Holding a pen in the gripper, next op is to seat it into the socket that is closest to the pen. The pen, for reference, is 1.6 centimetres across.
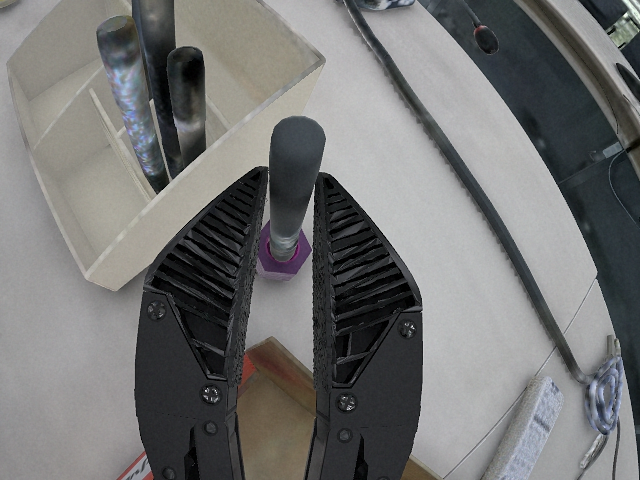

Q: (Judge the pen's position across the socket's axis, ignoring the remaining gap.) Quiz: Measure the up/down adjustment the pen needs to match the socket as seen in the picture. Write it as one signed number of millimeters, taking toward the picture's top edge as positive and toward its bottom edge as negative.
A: +4.1 mm
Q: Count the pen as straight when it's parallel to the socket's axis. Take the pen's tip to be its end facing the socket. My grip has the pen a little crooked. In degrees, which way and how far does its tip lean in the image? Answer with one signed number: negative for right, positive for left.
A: -8°
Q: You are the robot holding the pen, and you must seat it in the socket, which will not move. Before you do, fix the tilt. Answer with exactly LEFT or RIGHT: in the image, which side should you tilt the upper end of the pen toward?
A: RIGHT
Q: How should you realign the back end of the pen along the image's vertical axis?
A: Tilt it up
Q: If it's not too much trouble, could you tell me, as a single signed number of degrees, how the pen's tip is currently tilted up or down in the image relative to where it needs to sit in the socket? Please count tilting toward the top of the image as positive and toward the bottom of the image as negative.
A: +4°
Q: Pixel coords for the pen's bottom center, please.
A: (282, 251)
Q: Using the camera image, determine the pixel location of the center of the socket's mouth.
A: (282, 246)
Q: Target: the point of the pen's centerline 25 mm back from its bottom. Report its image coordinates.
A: (283, 243)
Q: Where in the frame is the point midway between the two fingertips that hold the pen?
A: (292, 174)
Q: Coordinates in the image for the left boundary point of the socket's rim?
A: (266, 245)
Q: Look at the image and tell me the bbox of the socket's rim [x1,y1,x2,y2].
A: [266, 231, 298, 261]
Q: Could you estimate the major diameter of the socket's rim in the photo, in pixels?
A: 32
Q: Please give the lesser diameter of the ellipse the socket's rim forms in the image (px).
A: 30
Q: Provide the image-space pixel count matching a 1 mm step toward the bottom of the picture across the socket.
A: 1.4
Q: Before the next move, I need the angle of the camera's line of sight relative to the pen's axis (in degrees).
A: 12
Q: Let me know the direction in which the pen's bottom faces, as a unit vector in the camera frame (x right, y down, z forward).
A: [-0.14, 0.23, 0.96]
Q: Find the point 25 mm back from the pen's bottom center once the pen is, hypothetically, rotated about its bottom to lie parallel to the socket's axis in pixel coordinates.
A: (289, 241)
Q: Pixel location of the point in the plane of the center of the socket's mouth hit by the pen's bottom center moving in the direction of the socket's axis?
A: (281, 252)
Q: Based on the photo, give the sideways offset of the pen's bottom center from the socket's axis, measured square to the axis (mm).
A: 4.1
